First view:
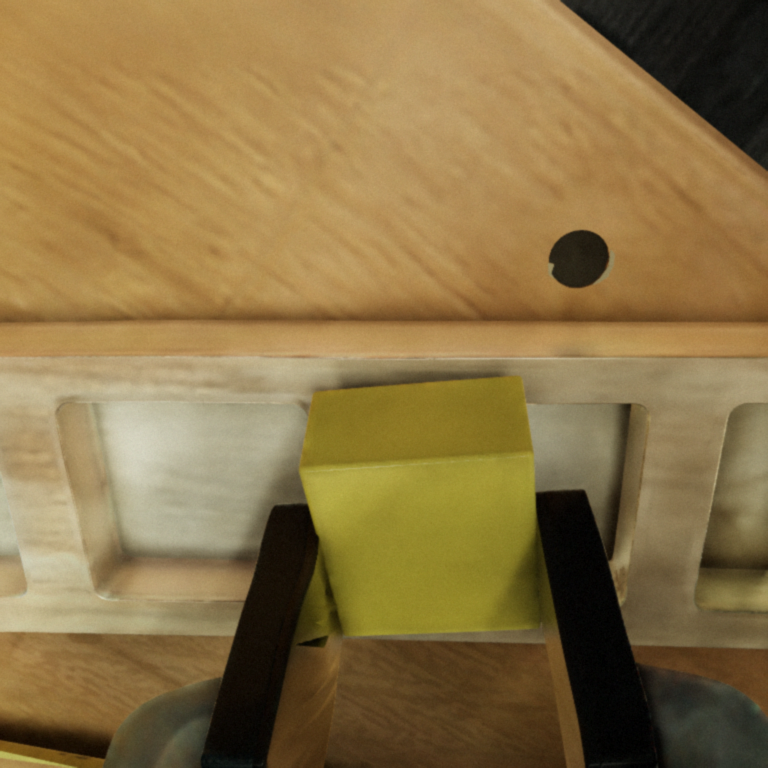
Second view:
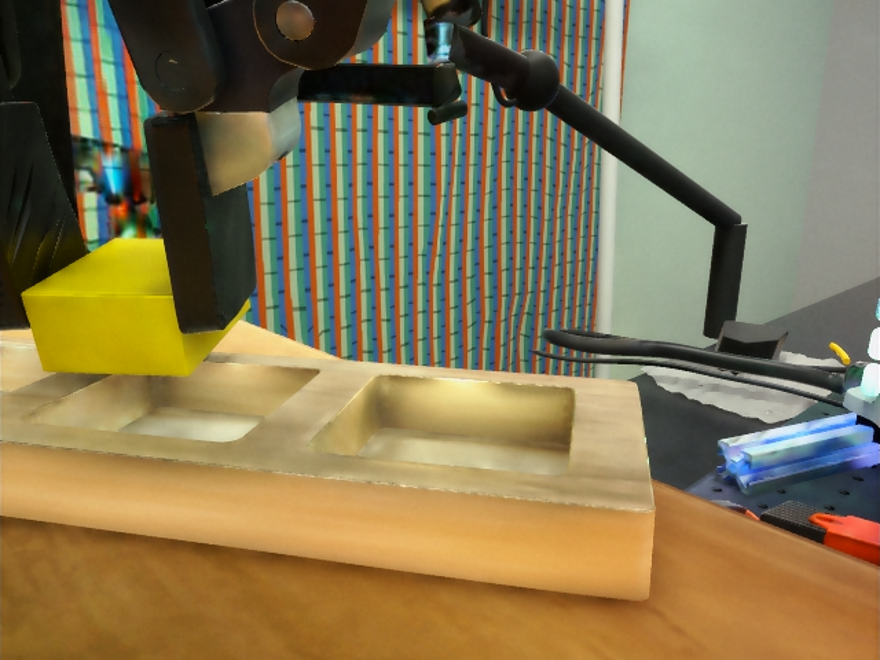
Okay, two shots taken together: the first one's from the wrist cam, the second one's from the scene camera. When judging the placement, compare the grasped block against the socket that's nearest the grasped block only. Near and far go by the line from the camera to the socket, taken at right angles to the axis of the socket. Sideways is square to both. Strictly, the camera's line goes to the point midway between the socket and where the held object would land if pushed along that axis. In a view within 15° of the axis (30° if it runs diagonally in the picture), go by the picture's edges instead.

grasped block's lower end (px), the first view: (428, 471)
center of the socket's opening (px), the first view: (509, 512)
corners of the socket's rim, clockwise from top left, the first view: (381, 402), (650, 402), (624, 610), (388, 606)
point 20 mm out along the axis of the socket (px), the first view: (521, 596)
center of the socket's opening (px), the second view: (185, 393)
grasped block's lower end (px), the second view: (156, 337)
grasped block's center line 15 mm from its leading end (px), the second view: (141, 266)
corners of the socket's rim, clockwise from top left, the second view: (12, 421), (150, 357), (323, 371), (234, 443)
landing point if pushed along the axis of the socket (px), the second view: (159, 370)
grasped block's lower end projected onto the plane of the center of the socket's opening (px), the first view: (428, 448)
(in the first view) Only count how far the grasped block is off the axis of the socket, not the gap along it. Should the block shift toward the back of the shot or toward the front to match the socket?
Toward the back
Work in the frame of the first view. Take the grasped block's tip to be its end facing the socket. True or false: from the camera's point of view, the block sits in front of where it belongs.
True
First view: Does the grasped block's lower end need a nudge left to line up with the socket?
no
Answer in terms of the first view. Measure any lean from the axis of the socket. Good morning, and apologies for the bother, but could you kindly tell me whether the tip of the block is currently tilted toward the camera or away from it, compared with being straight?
Toward
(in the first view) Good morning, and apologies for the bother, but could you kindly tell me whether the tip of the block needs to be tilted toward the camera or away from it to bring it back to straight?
Away
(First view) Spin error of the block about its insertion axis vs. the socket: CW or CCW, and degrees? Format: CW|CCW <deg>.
CCW 6
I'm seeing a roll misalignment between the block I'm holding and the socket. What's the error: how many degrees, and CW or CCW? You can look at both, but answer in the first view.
6° CCW
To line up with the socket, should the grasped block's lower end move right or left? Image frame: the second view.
right
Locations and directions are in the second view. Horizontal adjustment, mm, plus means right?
4.4 mm
